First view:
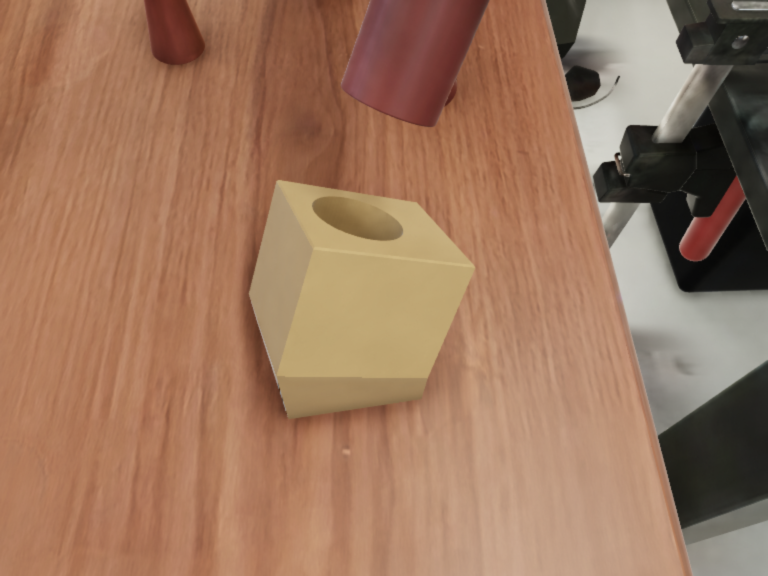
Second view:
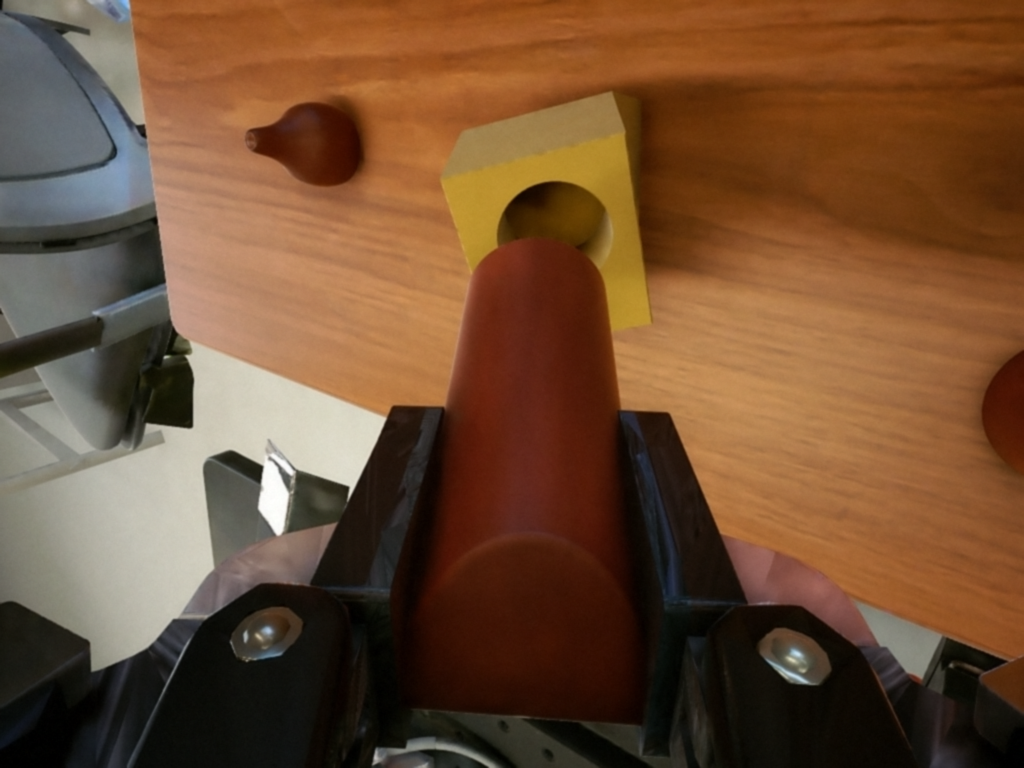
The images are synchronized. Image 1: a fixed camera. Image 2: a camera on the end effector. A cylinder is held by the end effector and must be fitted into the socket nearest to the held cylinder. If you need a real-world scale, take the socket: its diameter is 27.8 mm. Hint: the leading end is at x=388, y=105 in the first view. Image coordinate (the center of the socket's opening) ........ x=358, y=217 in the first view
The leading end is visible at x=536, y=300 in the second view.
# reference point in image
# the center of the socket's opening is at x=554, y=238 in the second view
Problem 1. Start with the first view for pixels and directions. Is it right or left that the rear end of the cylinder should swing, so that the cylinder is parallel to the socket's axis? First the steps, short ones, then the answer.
Leading end at x=388, y=105
20 mm back along its center line: x=418, y=29
If it were straight, that would be at x=413, y=27
The difference has a component of 5.4 px right
At about 4.04 px/mm, that's 5.4 / 4.04 = 1.3 mm
Its rear end leans asin(1.3 / 20) = 4° that way, so its leading end points left
Answer: Left
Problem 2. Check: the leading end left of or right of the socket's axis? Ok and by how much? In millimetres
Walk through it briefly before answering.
Leading end at x=388, y=105, socket at x=358, y=217
Gap along the axis ≈ 34.0 mm
Pushed straight in, it lands at x=352, y=220
Its miss has a component of 4.8 px left
Scale that way ≈ 3.46 px/mm
Offset = 4.8 / 3.46 = 1.4 mm
Answer: Left, 1.4 mm
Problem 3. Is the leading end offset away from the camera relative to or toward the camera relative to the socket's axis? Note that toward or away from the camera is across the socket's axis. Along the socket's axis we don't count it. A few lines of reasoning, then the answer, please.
The first view: leading end at x=388, y=105, socket at x=358, y=217
The second view: leading end at x=536, y=300, socket at x=554, y=238
Let g be the gap along the axis, d the offset away from the first view's camera, and s the offset to the right in the first view
s ≈ -1.4 mm
In the first view it looks 30.3 mm out along the axis: 0.93 g + 0.36 d = 30.3
In the second view it looks -3.5 mm across the axis (right is positive): 0.97 d - 0.23 s = -3.5
Solving: g = 34.1 mm, d = -3.9 mm
Answer: Toward
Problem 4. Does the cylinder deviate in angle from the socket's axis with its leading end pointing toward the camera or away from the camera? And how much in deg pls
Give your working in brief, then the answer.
If it were straight, the cylinder would be seen about 79° from end-on
It's seen about 80° from end-on
Its rear end leans 80 - 79 = 1° away from the camera, so its leading end points toward the camera
Answer: Toward, 1 deg
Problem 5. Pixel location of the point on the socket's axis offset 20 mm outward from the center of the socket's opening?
x=378, y=153
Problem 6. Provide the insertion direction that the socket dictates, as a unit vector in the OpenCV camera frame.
[-0.30, 0.84, 0.45]
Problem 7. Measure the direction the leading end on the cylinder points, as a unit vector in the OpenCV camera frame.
[-0.37, 0.83, 0.42]
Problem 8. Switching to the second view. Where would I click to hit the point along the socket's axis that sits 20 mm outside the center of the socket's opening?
x=554, y=277
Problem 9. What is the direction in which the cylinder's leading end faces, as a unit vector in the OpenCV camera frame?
[0.05, -0.66, 0.75]
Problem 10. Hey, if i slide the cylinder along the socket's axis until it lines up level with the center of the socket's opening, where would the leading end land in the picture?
x=539, y=230
